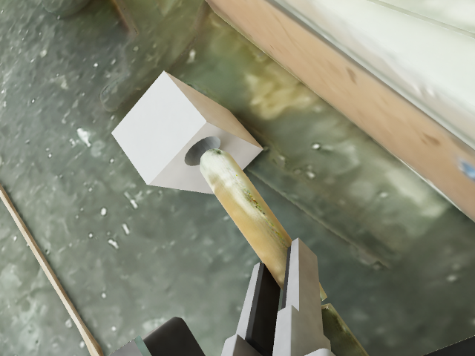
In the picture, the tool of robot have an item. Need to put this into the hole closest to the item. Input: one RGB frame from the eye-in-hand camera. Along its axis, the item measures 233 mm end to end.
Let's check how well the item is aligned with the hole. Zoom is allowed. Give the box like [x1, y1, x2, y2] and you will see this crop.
[160, 100, 340, 280]
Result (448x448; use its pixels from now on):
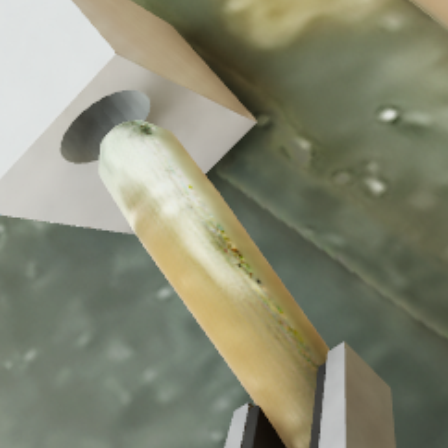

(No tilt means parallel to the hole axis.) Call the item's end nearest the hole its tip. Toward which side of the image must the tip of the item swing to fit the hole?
Left

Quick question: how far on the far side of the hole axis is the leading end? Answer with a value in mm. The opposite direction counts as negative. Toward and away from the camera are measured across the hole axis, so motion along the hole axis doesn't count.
2

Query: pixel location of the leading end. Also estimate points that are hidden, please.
[123, 135]

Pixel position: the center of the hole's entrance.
[106, 127]

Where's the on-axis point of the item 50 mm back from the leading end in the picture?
[249, 316]

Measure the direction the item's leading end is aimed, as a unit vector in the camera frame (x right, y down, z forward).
[-0.54, -0.75, 0.38]

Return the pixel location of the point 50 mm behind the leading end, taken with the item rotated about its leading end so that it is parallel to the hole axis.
[263, 307]

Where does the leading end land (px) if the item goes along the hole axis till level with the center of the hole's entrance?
[115, 125]
